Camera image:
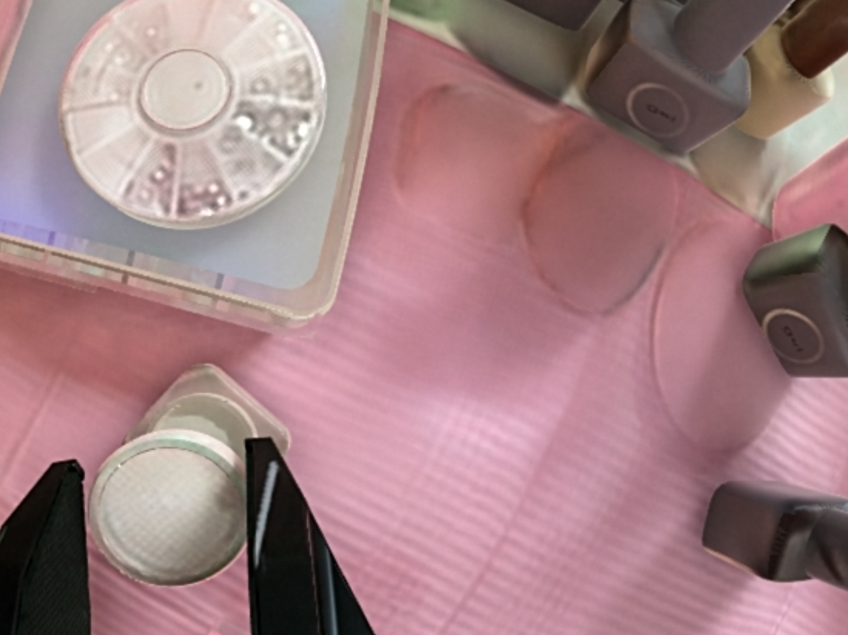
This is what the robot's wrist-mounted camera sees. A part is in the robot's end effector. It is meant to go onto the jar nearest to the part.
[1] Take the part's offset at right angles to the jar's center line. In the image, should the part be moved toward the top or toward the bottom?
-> Top
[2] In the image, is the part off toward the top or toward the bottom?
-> Bottom
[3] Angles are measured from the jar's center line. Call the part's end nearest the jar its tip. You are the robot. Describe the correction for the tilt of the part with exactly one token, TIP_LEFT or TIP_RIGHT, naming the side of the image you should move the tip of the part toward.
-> TIP_RIGHT
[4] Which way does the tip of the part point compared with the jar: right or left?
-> Left
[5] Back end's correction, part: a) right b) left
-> b
